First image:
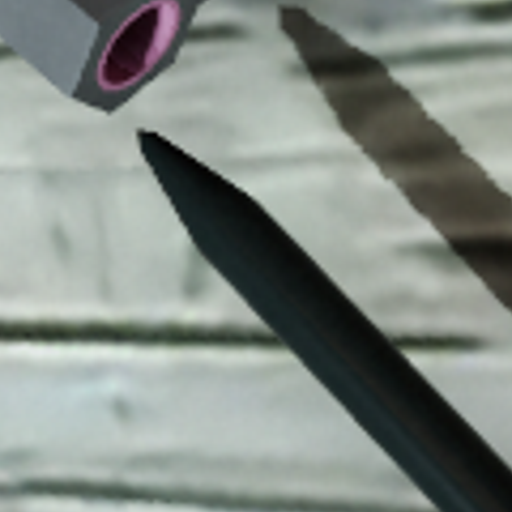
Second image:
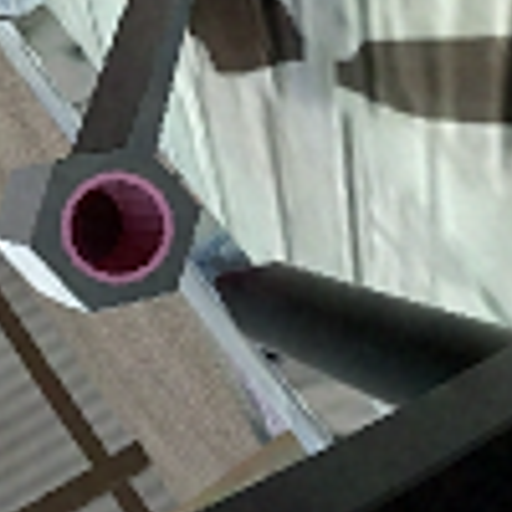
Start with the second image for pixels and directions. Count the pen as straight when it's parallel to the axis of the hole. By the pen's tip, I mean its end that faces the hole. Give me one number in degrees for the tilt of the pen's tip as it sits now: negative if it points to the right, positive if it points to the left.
+4°
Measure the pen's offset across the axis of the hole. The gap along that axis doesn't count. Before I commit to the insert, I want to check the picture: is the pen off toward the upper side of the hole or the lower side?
It's off toward the lower side in the picture.
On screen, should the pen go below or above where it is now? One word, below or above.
above
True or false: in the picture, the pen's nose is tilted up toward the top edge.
True
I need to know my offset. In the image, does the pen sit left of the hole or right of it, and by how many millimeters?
Right of it, 10 mm
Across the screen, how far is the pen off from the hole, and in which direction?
10 mm to the right
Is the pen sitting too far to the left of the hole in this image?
No
